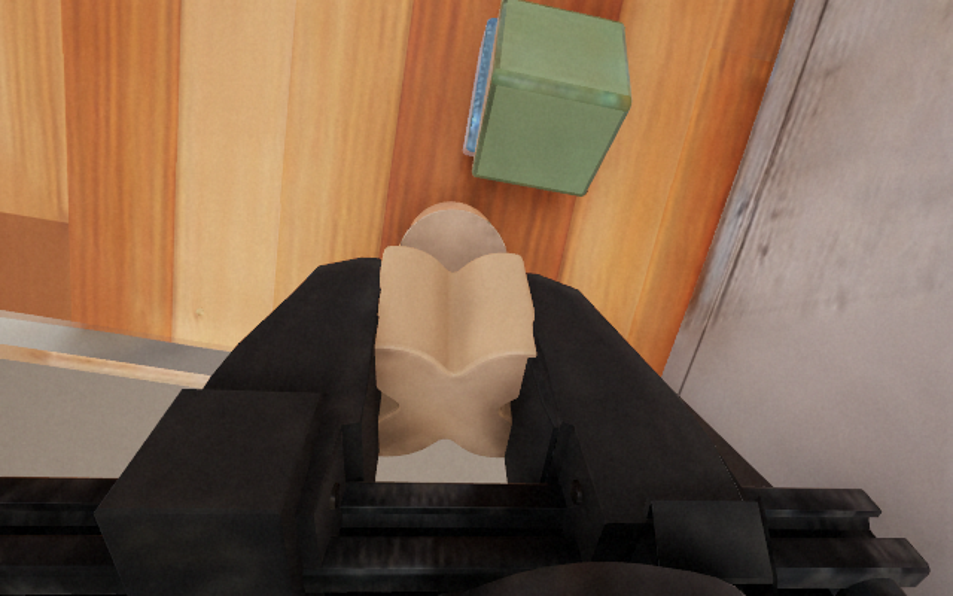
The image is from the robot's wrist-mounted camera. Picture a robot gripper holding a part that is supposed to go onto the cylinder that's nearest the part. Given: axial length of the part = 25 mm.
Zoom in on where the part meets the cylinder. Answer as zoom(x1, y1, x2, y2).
zoom(290, 100, 630, 440)
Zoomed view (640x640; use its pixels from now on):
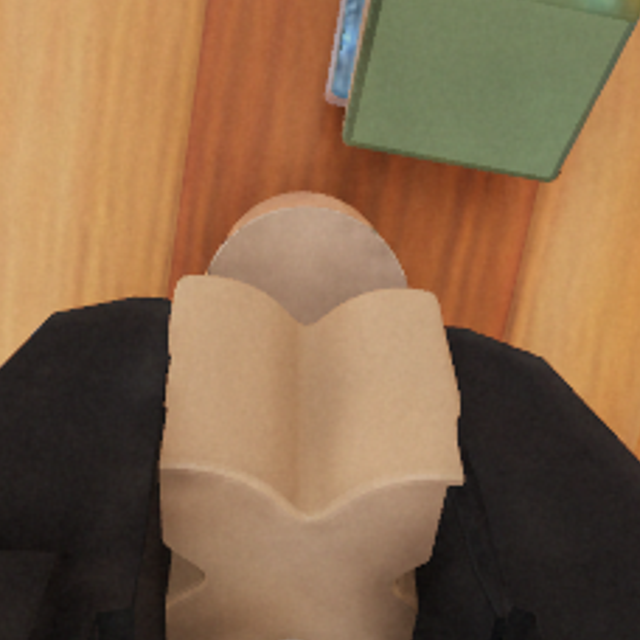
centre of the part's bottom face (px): [300, 384]
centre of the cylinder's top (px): [305, 313]
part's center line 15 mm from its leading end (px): [300, 491]
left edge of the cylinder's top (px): [198, 314]

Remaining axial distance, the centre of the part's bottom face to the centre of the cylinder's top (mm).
Can't tell exactly when looking along the axis: about 23 to 36 mm. A look from the side would help.
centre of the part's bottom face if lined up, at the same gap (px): [311, 379]
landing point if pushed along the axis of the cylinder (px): [297, 317]

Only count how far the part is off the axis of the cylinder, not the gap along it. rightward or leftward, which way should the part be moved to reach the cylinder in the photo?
rightward

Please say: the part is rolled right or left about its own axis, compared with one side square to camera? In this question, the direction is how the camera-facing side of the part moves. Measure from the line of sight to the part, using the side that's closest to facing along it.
right

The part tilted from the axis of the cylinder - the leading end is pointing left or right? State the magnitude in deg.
1° right

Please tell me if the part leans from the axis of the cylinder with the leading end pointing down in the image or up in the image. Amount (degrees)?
22° up
